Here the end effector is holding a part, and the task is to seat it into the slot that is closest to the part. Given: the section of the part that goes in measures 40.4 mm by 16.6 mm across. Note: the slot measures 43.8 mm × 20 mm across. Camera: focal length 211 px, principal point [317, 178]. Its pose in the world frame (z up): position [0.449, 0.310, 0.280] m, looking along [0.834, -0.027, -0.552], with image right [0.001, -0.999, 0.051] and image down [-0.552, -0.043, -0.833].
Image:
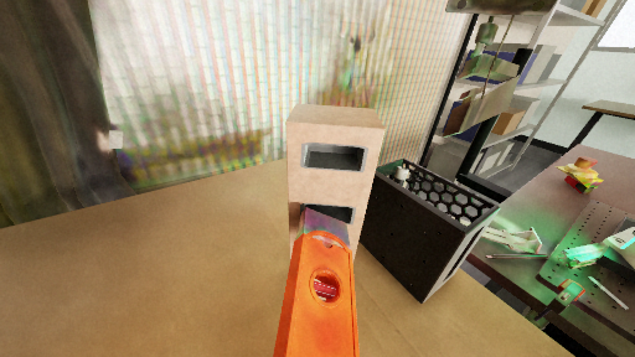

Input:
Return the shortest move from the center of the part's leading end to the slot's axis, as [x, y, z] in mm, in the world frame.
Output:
[-0.1, -2.4, -1.7]

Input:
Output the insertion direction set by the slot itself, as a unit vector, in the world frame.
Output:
[1.00, -0.06, 0.00]

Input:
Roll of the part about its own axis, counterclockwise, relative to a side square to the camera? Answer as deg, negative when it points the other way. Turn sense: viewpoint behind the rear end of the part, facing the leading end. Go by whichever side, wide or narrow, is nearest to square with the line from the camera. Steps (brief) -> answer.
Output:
Across its leading end, its midline runs from [303, 208] to [344, 224]
Square to the camera, that would run from [301, 215] to [347, 218]
So it's rolled about 27° clockwise
So: -27

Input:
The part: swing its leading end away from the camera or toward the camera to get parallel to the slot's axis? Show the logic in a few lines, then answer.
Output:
If it were straight, the part would be seen about 44° from end-on
It's seen about 48° from end-on
Its rear end leans 48 - 44 = 4° away from the camera, so its leading end points toward the camera
So: Away

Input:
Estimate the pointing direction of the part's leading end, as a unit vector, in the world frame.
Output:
[0.99, -0.06, 0.08]

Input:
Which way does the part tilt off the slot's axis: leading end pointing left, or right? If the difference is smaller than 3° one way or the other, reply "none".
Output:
none

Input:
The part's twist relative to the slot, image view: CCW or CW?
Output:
CW

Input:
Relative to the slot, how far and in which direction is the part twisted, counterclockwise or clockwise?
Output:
It's twisted 25° clockwise.

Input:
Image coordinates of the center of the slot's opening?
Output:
[327, 214]

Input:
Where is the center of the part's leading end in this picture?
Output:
[324, 216]

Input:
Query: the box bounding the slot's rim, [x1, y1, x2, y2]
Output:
[302, 203, 353, 223]

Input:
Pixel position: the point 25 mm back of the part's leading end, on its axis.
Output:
[323, 241]

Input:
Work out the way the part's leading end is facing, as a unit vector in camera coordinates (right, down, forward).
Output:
[0.07, -0.62, 0.78]

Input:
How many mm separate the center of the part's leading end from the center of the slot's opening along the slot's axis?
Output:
5.5 mm

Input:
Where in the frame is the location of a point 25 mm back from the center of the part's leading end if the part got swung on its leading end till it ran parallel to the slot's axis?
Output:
[323, 239]

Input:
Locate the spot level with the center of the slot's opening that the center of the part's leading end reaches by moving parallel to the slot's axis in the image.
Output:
[324, 212]

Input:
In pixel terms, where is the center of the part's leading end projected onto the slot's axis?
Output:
[327, 218]
